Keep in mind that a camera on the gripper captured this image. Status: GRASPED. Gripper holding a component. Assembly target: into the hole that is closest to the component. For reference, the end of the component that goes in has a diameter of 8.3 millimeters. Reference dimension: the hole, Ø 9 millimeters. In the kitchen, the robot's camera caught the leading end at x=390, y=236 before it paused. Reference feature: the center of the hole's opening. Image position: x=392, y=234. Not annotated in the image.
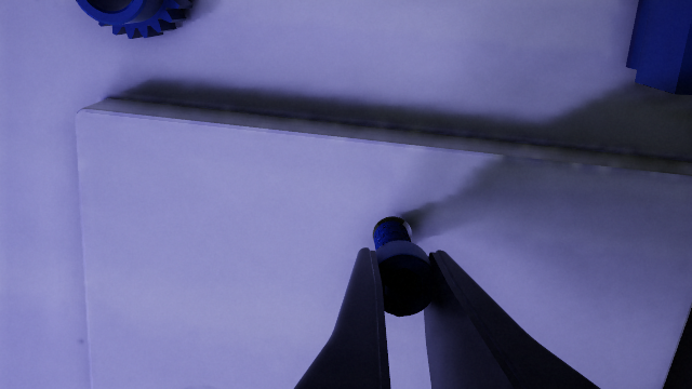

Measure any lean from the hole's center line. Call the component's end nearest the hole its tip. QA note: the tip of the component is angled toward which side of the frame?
Left
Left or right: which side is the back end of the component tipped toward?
Right
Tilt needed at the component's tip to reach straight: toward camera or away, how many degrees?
Toward, 4°
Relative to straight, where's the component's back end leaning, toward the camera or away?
It's leaning toward the camera.
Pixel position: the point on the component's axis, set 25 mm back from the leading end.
x=400, y=279
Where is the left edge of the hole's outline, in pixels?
x=373, y=236
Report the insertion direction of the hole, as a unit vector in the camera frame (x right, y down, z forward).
[0.03, -0.33, 0.94]
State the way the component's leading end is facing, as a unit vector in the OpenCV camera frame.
[0.01, -0.26, 0.97]
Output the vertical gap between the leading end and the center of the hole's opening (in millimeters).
1.4 mm
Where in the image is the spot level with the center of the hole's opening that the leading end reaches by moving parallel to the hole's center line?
x=390, y=234
